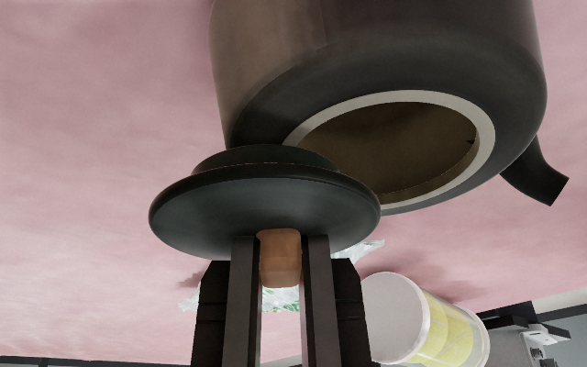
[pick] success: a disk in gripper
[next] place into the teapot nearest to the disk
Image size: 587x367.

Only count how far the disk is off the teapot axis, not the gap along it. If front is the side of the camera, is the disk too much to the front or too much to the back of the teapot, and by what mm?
Too much to the back, 1.8 mm.
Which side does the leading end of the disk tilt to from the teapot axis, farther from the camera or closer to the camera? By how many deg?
2° closer
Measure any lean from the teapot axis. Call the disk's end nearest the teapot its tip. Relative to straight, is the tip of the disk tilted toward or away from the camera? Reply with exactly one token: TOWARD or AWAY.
TOWARD
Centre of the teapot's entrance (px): [381, 164]
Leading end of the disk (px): [266, 185]
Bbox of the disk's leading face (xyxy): [188, 143, 341, 215]
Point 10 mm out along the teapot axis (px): [387, 196]
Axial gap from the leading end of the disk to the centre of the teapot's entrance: 2.3 mm
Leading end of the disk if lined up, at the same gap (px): [382, 171]
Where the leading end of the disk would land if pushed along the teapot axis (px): [265, 178]
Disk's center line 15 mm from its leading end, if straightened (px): [266, 234]
